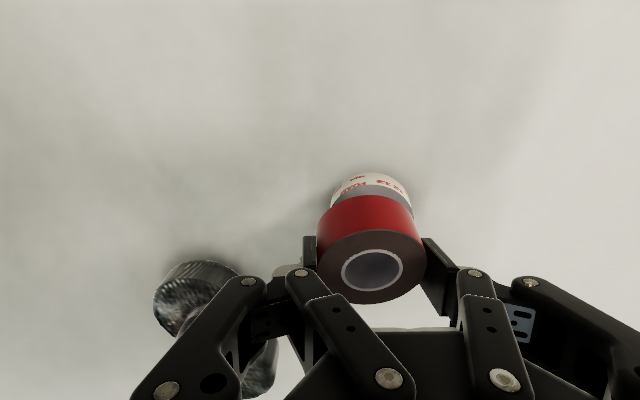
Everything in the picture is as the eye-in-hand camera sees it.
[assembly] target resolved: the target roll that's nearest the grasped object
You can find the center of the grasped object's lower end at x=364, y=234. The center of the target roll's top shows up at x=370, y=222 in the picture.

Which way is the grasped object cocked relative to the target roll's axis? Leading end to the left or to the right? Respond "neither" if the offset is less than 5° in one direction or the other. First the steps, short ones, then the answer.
Leading end at x=364, y=234
20 mm back along its center line: x=370, y=262
If it were straight, that would be at x=365, y=257
The difference has a component of 5.3 px to the right
At about 2.09 px/mm, that's 5.3 / 2.09 = 2.5 mm
Its tail end leans asin(2.5 / 20) = 7° that way, so its leading end points to the left
So: Left
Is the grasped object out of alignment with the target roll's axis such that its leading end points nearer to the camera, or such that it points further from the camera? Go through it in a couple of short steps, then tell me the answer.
If it were straight, the grasped object would be seen about 33° from end-on
It's seen about 44° from end-on
Its tail end leans 44 - 33 = 11° further from the camera, so its leading end points nearer to the camera
So: Nearer
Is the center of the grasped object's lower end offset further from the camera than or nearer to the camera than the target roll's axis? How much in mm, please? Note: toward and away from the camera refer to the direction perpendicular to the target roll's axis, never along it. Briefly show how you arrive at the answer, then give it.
Leading end at x=364, y=234, target roll at x=370, y=222
Gap along the axis ≈ 6.1 mm
Pushed straight on, it lands at x=364, y=228
Its miss has a component of 5.4 px further from the camera
Scale that way ≈ 1.56 px/mm
Offset = 5.4 / 1.56 = 3.5 mm
So: Further, 3.5 mm
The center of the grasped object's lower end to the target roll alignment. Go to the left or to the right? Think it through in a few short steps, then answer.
Leading end at x=364, y=234, target roll at x=370, y=222
Gap along the axis ≈ 6.1 mm
Pushed straight on, it lands at x=364, y=228
Its miss has a component of 5.8 px to the left
Scale that way ≈ 1.85 px/mm
Offset = 5.8 / 1.85 = 3.1 mm
So: Right
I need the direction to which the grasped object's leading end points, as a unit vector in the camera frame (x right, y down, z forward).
[-0.04, -0.60, 0.80]
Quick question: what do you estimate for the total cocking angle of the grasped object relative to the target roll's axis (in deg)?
13°
